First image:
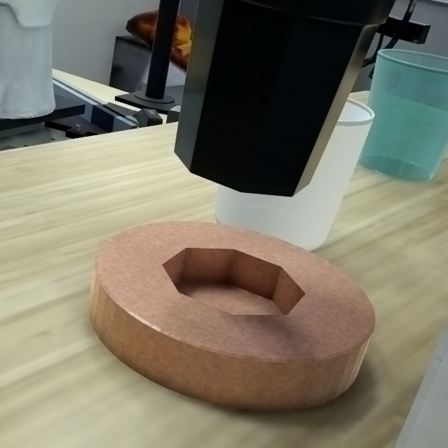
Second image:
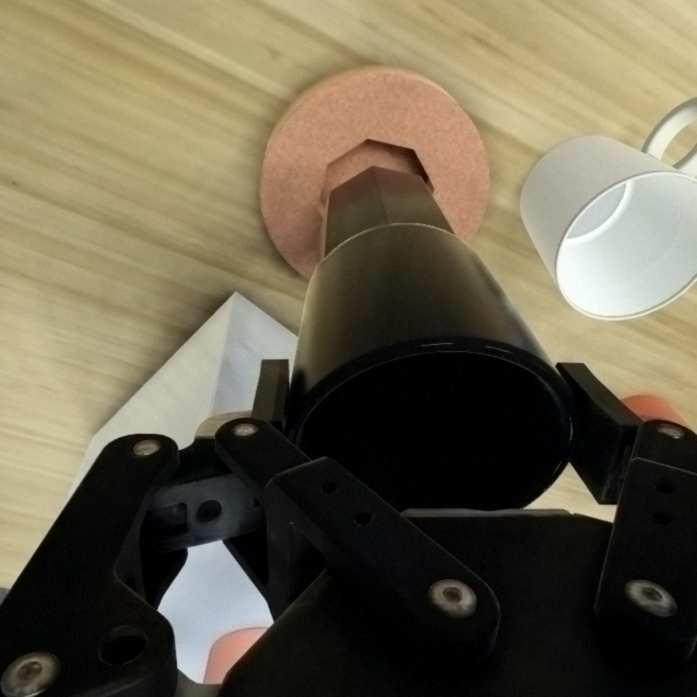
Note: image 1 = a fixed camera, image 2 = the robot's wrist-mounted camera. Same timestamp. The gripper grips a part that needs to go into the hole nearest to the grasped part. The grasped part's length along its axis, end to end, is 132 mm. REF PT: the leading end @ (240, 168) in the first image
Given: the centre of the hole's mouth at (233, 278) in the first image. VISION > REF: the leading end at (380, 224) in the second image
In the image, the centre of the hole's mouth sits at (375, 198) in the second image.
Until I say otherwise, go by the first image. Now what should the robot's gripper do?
Swing the part's rear end 3.0° left, pivoting on its leading end. Move the part 7.5 mm right and 2.5 mm away from the camera. Then slide it straight in.

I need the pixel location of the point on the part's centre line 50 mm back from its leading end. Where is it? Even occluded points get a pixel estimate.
(279, 38)

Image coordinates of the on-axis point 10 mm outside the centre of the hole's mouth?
(238, 257)

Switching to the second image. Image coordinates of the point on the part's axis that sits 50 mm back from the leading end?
(393, 286)

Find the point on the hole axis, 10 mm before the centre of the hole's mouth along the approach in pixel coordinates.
(377, 206)

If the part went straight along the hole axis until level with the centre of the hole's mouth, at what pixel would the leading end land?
(370, 185)

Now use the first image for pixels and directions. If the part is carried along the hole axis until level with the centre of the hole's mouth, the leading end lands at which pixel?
(214, 277)

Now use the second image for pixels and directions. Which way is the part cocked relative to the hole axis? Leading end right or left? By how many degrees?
Right, 1.0°
